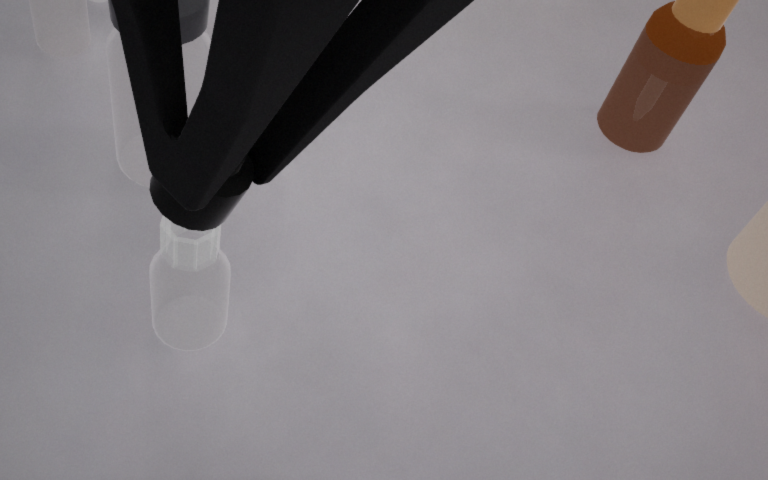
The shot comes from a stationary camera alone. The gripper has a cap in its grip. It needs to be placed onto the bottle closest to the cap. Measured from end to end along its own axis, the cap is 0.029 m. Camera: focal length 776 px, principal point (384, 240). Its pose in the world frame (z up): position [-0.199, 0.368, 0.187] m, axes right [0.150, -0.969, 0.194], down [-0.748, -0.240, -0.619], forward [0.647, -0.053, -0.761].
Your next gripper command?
Tilt the cap's rear end 21 deg to the left and 4 deg further from the camera, pivoting on its leading end. Shift the cap 2.3 mm further from the camera. Then push it straight on.

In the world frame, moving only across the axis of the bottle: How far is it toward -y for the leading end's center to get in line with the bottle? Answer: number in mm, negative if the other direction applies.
-0.5

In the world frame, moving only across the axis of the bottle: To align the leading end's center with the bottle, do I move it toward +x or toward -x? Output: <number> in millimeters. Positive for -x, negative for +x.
-2.2

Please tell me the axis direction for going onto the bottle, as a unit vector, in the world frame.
[0.00, 0.00, -1.00]

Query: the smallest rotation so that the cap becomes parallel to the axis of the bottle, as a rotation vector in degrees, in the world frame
[-21, -2, 0]

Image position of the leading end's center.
(190, 195)

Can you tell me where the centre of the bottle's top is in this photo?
(191, 220)

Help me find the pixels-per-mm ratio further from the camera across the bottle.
3.3

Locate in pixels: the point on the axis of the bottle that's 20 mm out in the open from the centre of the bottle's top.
(191, 160)

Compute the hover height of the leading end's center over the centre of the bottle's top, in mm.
11.4 mm

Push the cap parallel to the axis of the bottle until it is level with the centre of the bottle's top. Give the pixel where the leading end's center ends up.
(190, 228)
